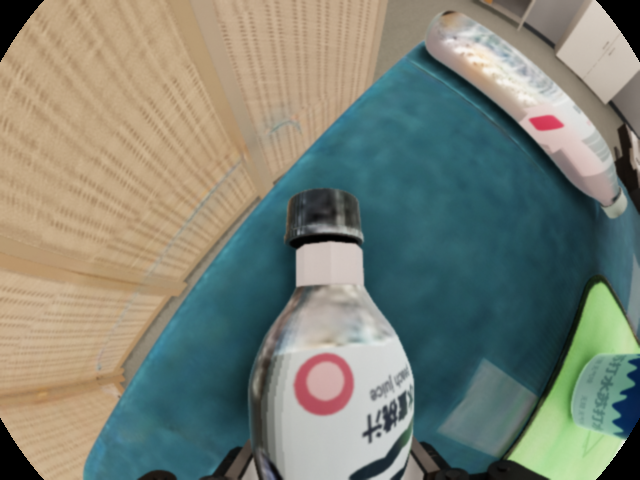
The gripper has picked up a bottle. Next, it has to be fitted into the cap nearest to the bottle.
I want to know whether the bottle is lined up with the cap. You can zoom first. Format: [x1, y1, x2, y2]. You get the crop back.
[160, 170, 470, 480]
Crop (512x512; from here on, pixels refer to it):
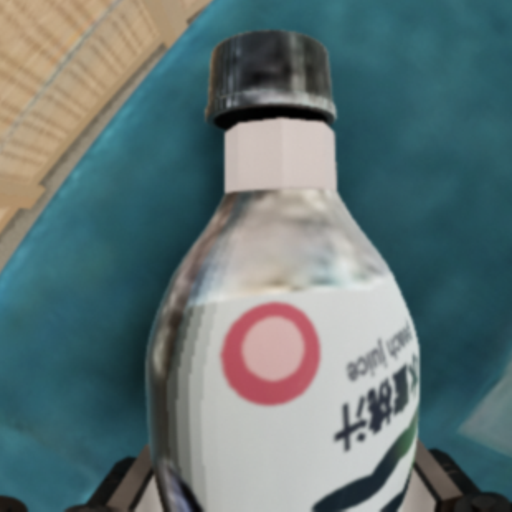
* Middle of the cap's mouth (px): (270, 122)
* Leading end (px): (279, 132)
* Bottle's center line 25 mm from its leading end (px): (281, 230)
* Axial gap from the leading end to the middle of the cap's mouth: 2.5 mm
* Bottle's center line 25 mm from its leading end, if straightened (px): (281, 230)
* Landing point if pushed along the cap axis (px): (279, 122)
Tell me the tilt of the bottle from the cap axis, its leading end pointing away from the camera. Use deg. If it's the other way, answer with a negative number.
-0.2
